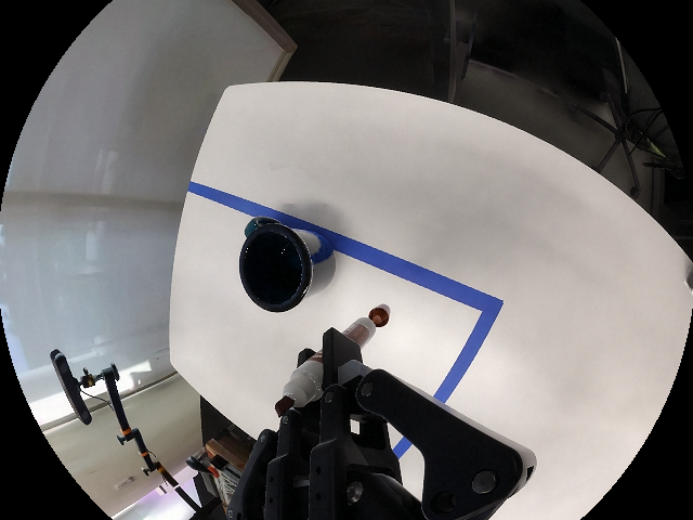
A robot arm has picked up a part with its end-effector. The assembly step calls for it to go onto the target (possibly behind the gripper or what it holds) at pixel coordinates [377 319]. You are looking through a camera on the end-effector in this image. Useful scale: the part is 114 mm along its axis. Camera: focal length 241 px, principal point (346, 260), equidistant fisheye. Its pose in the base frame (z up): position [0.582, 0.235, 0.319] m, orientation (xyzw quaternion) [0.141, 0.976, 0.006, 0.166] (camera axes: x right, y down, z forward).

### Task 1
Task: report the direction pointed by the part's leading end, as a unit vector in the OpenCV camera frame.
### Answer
[0.35, -0.03, 0.93]
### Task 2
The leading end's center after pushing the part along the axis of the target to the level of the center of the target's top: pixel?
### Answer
(372, 318)
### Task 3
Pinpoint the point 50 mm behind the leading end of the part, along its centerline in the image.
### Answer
(340, 352)
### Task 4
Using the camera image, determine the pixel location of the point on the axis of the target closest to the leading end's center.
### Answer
(370, 329)
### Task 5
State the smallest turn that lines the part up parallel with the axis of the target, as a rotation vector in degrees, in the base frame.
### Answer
[-2, -1, 0]
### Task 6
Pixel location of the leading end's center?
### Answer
(364, 328)
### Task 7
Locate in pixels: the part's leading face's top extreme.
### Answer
(365, 317)
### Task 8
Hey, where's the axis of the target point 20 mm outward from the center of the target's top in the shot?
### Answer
(372, 326)
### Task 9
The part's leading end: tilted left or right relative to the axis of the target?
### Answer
right
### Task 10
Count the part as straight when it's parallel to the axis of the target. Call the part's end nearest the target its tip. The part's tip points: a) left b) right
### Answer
b
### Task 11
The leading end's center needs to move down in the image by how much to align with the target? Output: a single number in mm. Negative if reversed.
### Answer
0.4
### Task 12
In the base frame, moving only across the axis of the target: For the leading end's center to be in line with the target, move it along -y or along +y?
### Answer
+y
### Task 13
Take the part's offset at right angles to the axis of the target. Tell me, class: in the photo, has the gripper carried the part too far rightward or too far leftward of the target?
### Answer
It has carried it too far leftward.
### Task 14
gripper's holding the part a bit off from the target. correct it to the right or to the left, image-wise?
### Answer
to the right
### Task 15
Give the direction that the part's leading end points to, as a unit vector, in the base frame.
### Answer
[-0.02, 0.04, -1.00]
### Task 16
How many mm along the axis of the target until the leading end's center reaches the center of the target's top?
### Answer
Unclear at this size: about 6 to 28 mm. A closer look would settle it.
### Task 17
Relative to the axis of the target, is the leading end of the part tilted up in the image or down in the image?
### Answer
down
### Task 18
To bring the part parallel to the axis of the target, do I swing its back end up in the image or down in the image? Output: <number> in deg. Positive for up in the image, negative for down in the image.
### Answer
-2
